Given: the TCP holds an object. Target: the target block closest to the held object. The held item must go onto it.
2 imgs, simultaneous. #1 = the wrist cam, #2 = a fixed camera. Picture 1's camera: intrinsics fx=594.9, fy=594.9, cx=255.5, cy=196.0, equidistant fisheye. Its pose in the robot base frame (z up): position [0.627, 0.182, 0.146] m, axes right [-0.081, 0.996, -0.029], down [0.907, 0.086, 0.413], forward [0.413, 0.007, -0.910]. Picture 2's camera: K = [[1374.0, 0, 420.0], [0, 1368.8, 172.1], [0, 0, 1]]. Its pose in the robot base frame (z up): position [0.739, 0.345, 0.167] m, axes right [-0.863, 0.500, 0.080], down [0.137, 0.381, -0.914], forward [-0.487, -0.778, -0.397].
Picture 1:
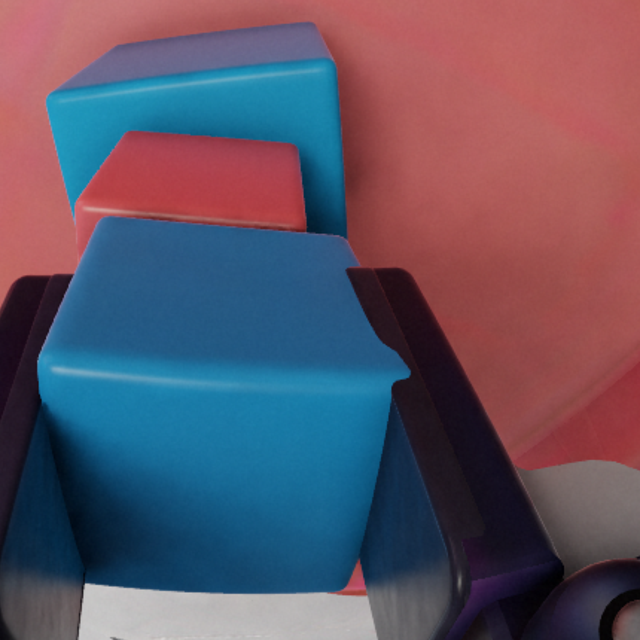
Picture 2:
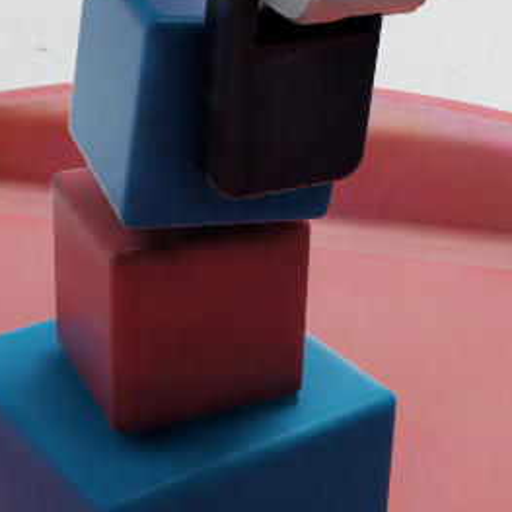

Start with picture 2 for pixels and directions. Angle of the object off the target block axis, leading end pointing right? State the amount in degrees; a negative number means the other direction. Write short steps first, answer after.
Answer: Leading end at [194, 176]
10 mm back along its center line: [204, 112]
If it were straight, that would be at [195, 110]
The difference has a component of 8.9 px right
At about 7.38 px/mm, that's 8.9 / 7.38 = 1.2 mm
Its rear end leans asin(1.2 / 10) = 7° that way, so its leading end points left
So: -7
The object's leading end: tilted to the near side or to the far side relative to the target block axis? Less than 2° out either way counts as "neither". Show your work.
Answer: Leading end at [194, 176]
10 mm back along its center line: [204, 112]
If it were straight, that would be at [195, 110]
The difference has a component of 1.4 px to the near side
At about 2.65 px/mm, that's 1.4 / 2.65 = 0.5 mm
Its rear end leans asin(0.5 / 10) = 3° that way, so its leading end points to the far side
So: Far side
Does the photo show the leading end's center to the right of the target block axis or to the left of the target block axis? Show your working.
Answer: Leading end at [194, 176], target block at [179, 194]
Gap along the axis ≈ 4.5 mm
Pushed straight on, it lands at [194, 205]
Its miss has a component of 15.2 px right
Scale that way ≈ 7.11 px/mm
Offset = 15.2 / 7.11 = 2.1 mm
So: Right
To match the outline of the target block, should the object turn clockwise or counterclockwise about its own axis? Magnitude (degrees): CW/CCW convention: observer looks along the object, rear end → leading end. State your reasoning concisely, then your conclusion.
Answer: Across its leading end, its midline runs from [92, 180] to [289, 172]
Matched to the target block, that would run from [93, 182] to [288, 170]
So it's rolled about 2° clockwise
So: 2° counterclockwise
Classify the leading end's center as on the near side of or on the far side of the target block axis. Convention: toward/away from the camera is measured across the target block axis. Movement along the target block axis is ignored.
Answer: Near side
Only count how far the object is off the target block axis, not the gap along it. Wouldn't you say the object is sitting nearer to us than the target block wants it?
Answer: Yes
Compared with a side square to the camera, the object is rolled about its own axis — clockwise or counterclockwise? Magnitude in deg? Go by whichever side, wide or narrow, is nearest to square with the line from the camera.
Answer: 23° counterclockwise
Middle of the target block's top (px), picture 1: [184, 310]
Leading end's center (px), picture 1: [213, 330]
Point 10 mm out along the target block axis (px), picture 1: [173, 359]
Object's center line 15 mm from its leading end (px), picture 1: [215, 406]
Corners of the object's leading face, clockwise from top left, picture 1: [98, 210], [348, 232], [309, 422], [98, 409]
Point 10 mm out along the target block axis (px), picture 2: [179, 130]
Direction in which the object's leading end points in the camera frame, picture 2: [-0.21, 0.88, 0.42]
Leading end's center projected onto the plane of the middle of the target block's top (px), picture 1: [216, 309]
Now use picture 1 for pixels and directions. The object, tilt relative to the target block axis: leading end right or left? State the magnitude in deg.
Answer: 5° left
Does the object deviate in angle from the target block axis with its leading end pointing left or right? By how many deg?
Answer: 5° left
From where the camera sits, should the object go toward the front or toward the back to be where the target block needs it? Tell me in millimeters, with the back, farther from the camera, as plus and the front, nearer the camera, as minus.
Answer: +1.1 mm
